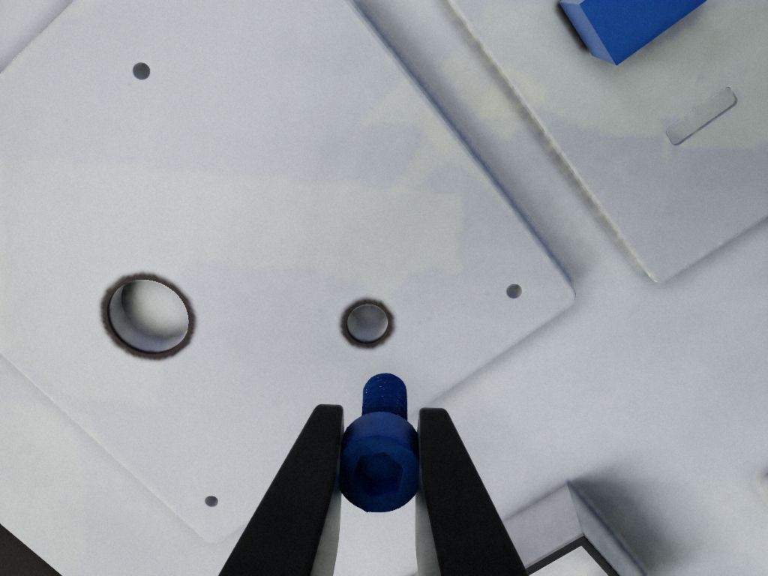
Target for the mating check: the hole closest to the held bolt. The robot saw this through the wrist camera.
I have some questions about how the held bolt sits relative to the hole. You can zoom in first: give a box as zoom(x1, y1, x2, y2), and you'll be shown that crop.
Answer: zoom(250, 256, 570, 576)
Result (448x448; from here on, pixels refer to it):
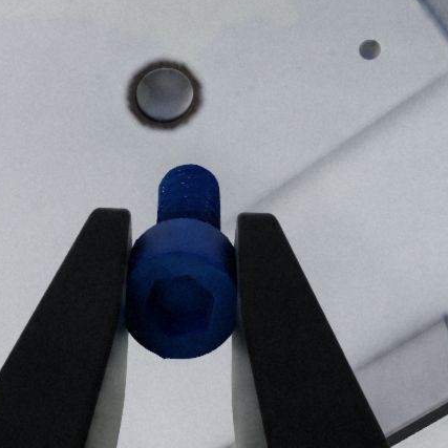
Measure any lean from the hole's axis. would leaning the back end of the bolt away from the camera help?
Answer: yes
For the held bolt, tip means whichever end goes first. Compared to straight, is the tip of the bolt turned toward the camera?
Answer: No
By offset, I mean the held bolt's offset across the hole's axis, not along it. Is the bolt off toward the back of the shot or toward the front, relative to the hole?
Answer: Toward the front
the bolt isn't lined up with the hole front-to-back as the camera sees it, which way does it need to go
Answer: back, away from the camera
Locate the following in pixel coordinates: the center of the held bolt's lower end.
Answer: (189, 190)
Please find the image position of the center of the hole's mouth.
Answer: (164, 96)
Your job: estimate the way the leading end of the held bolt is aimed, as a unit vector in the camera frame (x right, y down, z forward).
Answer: [0.03, -0.29, 0.96]
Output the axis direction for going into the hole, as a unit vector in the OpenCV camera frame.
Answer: [0.04, -0.37, 0.93]
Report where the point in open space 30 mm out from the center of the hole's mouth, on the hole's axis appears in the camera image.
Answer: (150, 191)
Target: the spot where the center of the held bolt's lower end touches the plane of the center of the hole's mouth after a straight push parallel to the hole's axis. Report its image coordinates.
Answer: (197, 83)
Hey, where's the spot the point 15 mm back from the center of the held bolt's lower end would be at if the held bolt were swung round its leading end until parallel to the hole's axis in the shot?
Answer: (184, 257)
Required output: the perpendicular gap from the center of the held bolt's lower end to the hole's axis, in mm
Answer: 5.6
